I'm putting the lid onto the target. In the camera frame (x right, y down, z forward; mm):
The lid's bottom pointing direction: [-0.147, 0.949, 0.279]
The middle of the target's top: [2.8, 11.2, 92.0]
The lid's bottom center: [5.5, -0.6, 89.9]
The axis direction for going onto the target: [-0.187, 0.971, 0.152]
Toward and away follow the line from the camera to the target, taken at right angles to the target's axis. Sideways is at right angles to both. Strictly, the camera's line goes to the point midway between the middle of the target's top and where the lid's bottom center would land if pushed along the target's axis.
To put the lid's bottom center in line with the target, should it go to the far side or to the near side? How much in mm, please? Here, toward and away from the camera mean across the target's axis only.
far side, 0.2 mm

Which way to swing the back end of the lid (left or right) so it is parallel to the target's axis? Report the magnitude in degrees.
right, 1.6 degrees

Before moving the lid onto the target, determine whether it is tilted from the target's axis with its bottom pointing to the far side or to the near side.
far side

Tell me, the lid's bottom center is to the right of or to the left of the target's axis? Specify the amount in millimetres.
right, 0.4 mm
